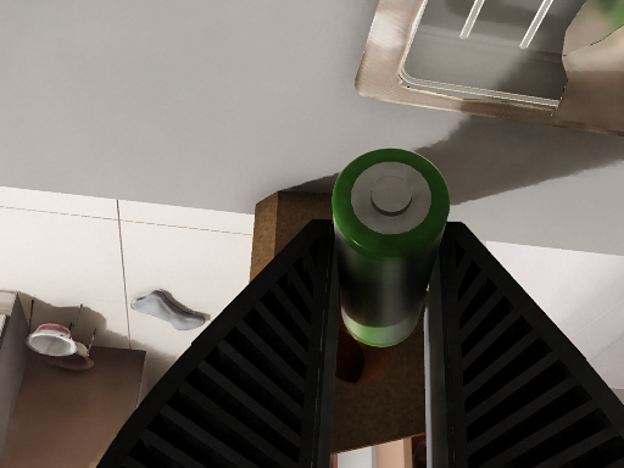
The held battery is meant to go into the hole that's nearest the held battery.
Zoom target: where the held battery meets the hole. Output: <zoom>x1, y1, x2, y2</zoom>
<zoom>240, 158, 550, 468</zoom>
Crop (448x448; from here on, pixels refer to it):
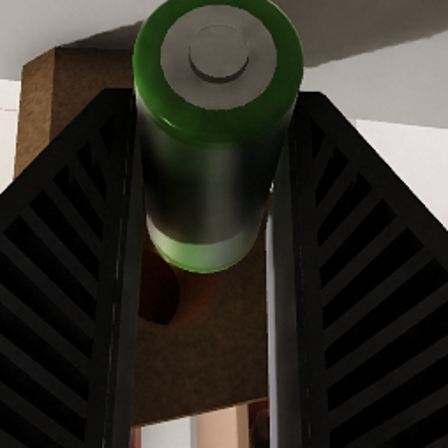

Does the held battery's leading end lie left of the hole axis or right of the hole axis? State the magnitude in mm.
right, 0.4 mm

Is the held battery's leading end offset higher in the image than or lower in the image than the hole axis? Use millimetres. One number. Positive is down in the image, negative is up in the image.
-3.6

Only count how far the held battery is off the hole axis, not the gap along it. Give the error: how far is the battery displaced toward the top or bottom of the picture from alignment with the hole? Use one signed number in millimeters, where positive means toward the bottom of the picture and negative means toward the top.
-3.6 mm

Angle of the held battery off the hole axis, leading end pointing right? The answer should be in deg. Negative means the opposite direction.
10

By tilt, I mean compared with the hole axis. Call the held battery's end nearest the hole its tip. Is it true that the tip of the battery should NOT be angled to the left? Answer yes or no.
no

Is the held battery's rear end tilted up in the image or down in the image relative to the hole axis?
up

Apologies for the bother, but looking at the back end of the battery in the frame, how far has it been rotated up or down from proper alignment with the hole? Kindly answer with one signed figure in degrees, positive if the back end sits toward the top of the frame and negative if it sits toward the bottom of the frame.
+6°
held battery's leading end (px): [202, 219]
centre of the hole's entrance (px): [166, 271]
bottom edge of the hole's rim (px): [167, 325]
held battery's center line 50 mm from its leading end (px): [218, 51]
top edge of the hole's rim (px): [165, 220]
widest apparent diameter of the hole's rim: 106 px
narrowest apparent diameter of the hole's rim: 101 px
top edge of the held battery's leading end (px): [201, 165]
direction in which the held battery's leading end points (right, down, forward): [0.06, 0.37, 0.93]

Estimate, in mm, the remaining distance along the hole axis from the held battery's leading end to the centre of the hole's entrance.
Hard to tell from nearly end-on: probably 22 to 38 mm. A side view would settle it.
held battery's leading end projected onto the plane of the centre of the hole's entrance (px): [169, 246]
